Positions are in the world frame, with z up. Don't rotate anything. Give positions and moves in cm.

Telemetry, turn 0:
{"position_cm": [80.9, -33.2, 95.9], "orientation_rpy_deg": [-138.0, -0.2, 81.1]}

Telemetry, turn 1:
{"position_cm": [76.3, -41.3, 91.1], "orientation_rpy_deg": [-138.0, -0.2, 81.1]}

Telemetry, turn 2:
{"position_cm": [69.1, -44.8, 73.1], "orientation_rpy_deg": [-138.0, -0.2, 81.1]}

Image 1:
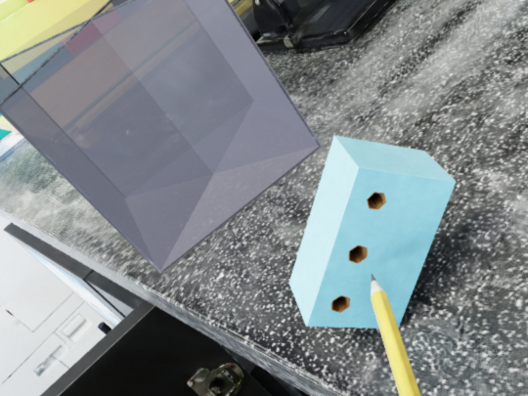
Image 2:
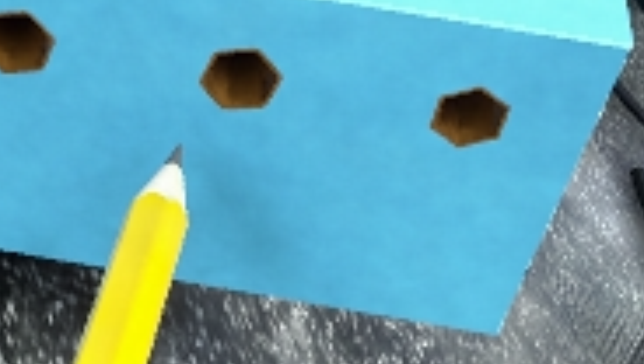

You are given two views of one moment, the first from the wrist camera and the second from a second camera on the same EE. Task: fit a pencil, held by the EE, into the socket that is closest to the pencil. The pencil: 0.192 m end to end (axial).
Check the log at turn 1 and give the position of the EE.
[76.3, -41.3, 91.1]
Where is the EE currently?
[69.1, -44.8, 73.1]
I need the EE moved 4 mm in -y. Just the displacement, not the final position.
[0.0, -0.4, 0.0]
